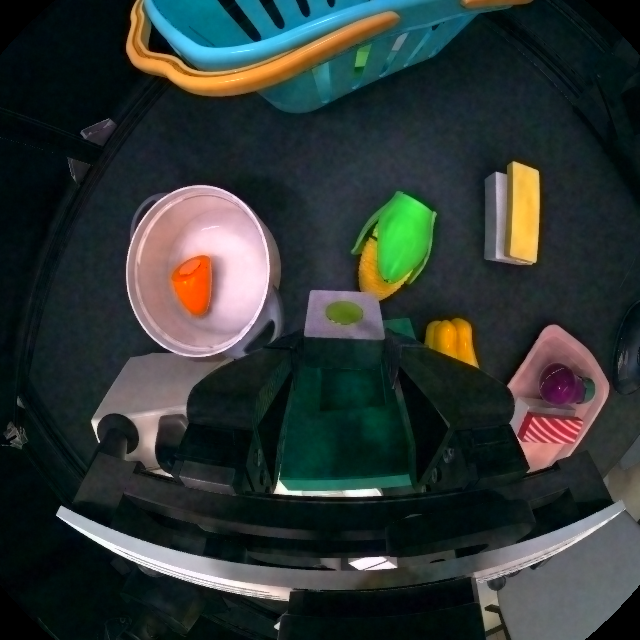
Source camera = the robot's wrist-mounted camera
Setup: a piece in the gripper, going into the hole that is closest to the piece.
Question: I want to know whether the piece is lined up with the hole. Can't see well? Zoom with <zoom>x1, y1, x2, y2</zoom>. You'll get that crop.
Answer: <zoom>260, 280, 420, 440</zoom>
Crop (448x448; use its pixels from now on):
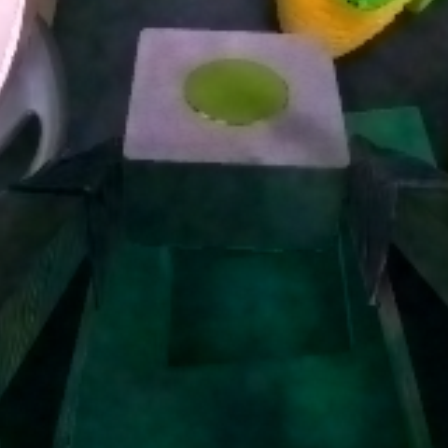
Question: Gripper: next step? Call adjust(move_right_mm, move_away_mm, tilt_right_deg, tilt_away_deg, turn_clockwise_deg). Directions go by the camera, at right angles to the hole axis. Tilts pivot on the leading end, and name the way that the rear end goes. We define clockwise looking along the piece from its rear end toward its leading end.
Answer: adjust(0.7, -11.2, -11, 4, 0)
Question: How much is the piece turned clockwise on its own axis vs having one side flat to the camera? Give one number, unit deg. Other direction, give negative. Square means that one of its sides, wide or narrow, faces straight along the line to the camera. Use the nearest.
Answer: -3
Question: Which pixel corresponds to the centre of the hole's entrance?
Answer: (251, 282)
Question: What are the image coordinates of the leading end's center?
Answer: (229, 176)
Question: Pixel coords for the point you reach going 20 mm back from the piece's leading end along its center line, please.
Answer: (235, 95)
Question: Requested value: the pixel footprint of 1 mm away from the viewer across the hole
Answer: 3.8
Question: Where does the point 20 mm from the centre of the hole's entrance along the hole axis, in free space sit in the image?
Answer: (239, 211)
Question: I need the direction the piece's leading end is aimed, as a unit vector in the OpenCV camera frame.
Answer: [-0.01, 0.77, 0.64]
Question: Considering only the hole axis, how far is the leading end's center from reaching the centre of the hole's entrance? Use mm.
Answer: 18.7 mm
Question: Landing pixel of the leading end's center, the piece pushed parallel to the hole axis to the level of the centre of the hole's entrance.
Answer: (240, 243)
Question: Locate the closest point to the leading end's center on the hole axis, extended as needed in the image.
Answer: (239, 216)
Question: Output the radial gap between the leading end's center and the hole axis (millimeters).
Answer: 11.2 mm
